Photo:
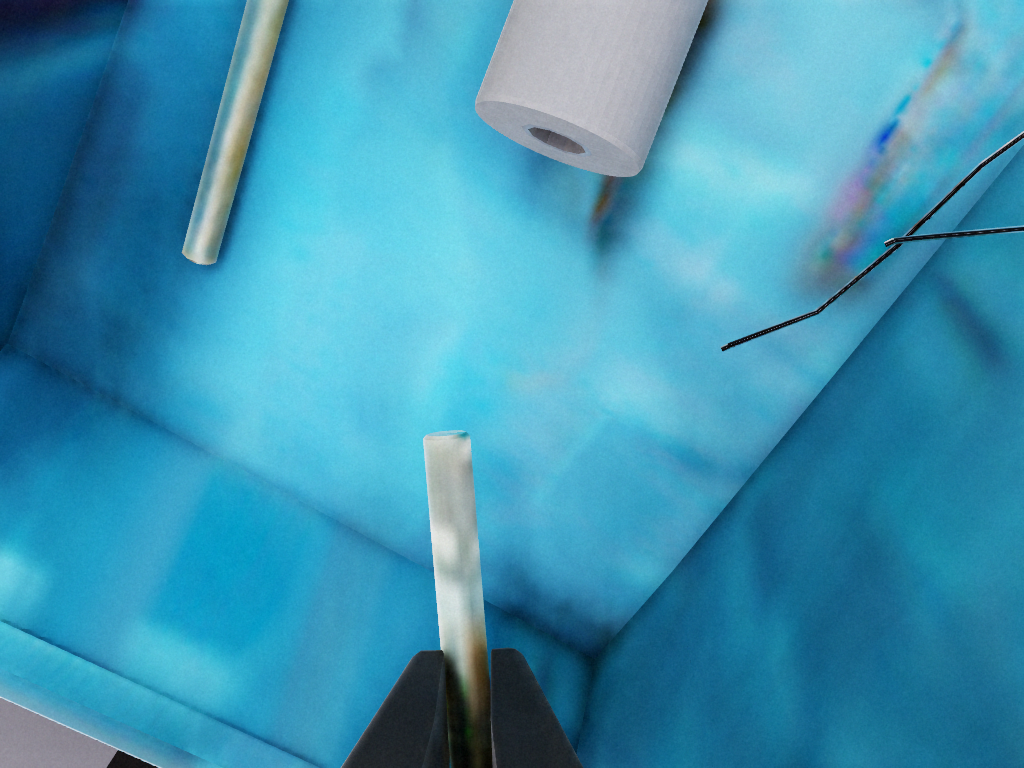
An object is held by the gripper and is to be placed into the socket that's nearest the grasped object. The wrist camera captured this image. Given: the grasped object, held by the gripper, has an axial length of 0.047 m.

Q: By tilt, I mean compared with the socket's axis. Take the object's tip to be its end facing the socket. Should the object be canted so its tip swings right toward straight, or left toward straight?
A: Right
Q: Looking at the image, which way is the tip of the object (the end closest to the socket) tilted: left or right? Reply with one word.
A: left
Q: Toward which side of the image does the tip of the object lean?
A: Left
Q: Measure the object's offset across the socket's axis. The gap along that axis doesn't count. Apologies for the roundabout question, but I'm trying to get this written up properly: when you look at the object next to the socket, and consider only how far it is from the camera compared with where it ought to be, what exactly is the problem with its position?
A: It's too far from the camera
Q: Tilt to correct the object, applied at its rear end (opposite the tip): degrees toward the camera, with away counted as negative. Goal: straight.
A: 2°
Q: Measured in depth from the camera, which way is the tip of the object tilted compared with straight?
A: Toward the camera
